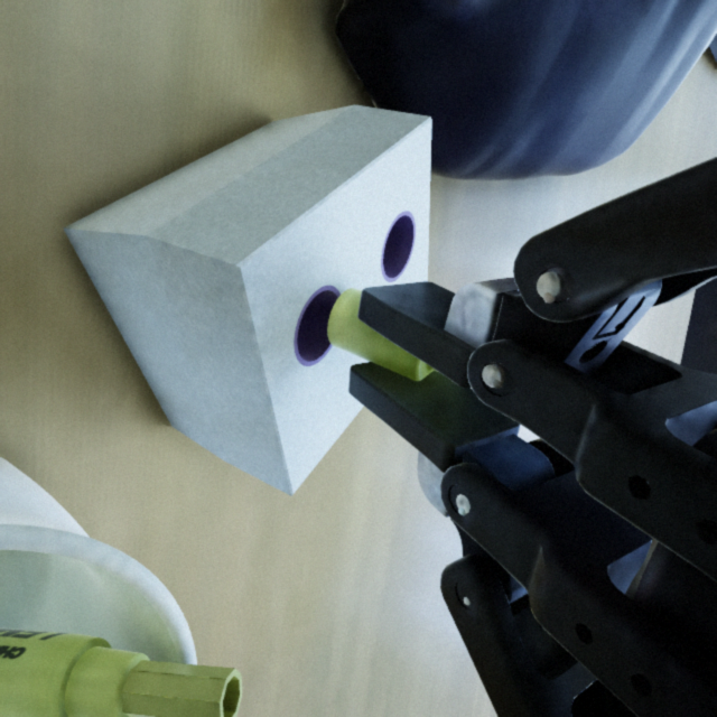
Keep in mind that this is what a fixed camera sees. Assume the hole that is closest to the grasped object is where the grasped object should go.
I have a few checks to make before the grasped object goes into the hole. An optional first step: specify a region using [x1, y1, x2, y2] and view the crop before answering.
[250, 250, 400, 400]
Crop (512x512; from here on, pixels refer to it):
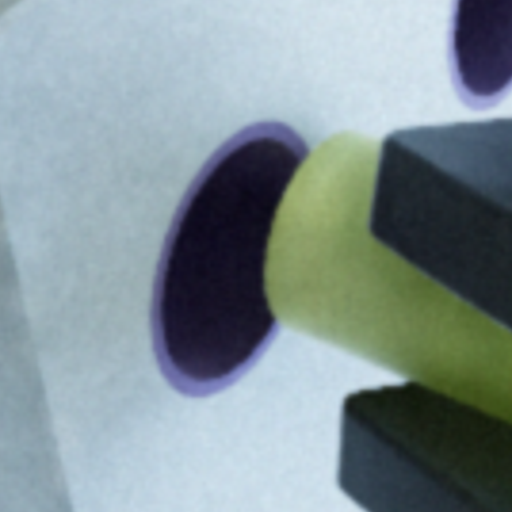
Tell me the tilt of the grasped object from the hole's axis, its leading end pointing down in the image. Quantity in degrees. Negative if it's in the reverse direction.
0
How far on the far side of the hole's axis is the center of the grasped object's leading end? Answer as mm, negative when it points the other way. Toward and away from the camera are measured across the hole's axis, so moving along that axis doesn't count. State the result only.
4.8
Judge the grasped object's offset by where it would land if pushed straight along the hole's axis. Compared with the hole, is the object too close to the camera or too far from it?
Too far
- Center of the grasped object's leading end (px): (323, 230)
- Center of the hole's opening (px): (238, 261)
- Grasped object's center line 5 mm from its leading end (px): (379, 250)
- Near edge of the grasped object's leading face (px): (275, 212)
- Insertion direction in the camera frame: [-0.85, -0.32, 0.42]
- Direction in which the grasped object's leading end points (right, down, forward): [-0.84, -0.33, 0.43]
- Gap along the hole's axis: 3.4 mm
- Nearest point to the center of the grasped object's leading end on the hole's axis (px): (276, 274)
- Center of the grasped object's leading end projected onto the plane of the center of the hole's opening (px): (286, 217)
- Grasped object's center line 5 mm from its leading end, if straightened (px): (379, 250)
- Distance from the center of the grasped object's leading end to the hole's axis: 6.4 mm
